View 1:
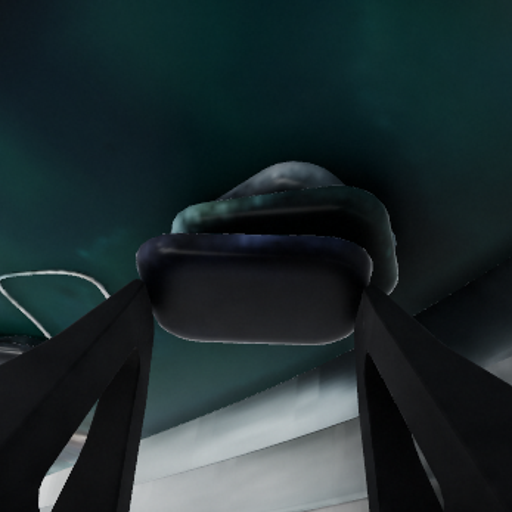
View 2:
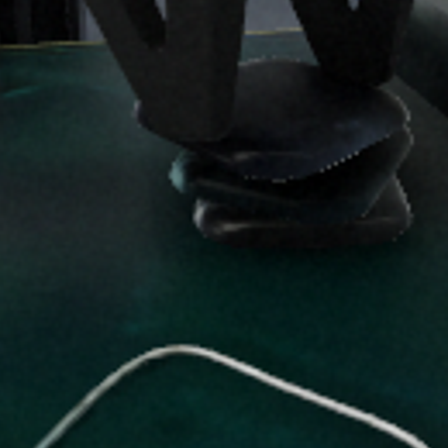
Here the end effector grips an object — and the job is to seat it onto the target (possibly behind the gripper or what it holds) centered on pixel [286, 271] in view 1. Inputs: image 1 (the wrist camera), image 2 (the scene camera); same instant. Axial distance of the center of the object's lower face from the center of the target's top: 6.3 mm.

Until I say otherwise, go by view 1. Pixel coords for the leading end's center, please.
[254, 291]
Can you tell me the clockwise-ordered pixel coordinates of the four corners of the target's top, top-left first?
[163, 228], [374, 201], [395, 307], [220, 322]
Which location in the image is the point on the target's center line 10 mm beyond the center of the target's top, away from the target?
[283, 309]
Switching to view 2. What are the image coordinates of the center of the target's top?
[298, 136]
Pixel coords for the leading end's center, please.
[275, 114]
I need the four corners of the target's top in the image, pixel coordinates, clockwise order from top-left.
[160, 163], [264, 87], [414, 113], [347, 206]
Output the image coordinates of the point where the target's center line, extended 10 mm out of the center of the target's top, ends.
[299, 88]
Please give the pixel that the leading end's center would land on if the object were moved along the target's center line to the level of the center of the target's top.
[275, 146]
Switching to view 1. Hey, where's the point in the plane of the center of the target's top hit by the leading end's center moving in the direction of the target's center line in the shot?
[257, 267]
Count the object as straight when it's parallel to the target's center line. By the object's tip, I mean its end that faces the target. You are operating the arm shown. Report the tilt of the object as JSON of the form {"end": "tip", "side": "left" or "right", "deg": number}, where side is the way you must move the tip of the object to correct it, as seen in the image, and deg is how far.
{"end": "tip", "side": "right", "deg": 3}
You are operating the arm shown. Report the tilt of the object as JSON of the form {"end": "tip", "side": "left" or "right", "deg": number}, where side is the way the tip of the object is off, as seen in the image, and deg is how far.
{"end": "tip", "side": "left", "deg": 3}
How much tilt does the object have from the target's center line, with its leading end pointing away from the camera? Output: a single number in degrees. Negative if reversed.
-3
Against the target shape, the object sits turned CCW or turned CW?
CW
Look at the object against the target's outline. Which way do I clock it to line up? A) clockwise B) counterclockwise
B
